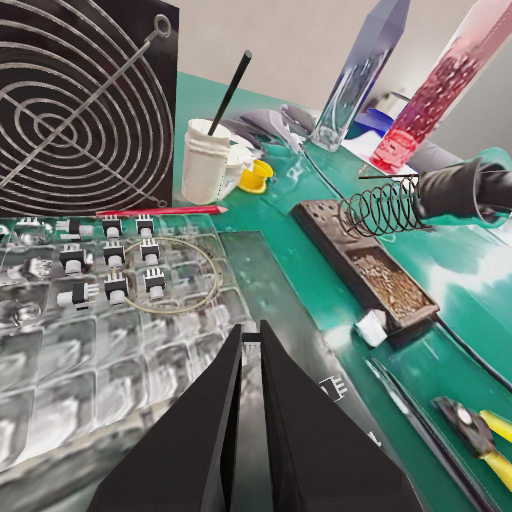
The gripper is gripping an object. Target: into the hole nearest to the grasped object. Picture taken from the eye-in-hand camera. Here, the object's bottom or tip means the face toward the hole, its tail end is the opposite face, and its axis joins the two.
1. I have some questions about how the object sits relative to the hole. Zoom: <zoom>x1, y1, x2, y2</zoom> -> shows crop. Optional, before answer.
<zoom>180, 280, 290, 390</zoom>
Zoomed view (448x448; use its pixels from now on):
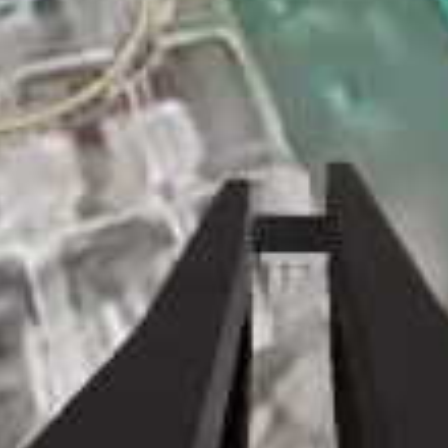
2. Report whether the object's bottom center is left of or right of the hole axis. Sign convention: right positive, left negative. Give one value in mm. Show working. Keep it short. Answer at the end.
Bottom at [278, 248], hole at [258, 240]
Gap along the axis ≈ 2.7 mm
Pushed straight in, it lands at [273, 255]
Its miss has a component of 15.4 px right
Scale that way ≈ 7.14 px/mm
Offset = 15.4 / 7.14 = 2.2 mm
Answer: 2.2
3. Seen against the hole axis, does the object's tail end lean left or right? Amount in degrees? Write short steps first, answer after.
Bottom at [278, 248]
10 mm back along its center line: [296, 232]
If it were straight, that would be at [300, 218]
The difference has a component of 3.6 px left
At about 7.72 px/mm, that's 3.6 / 7.72 = 0.5 mm
Its tail end leans asin(0.5 / 10) = 3° that way, so its bottom points right
Answer: 3 deg left
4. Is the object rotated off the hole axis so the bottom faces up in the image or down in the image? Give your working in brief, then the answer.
Bottom at [278, 248]
10 mm back along its center line: [296, 232]
If it were straight, that would be at [300, 218]
The difference has a component of 14.5 px down in the image
At about 7.84 px/mm, that's 14.5 / 7.84 = 1.8 mm
Its tail end leans asin(1.8 / 10) = 10° that way, so its bottom points up in the image
Answer: Up
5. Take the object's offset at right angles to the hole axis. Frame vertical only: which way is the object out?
Toward the bottom
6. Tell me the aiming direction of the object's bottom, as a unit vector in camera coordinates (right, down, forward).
[-0.25, 0.52, 0.82]
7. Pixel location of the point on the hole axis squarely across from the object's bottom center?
[263, 232]
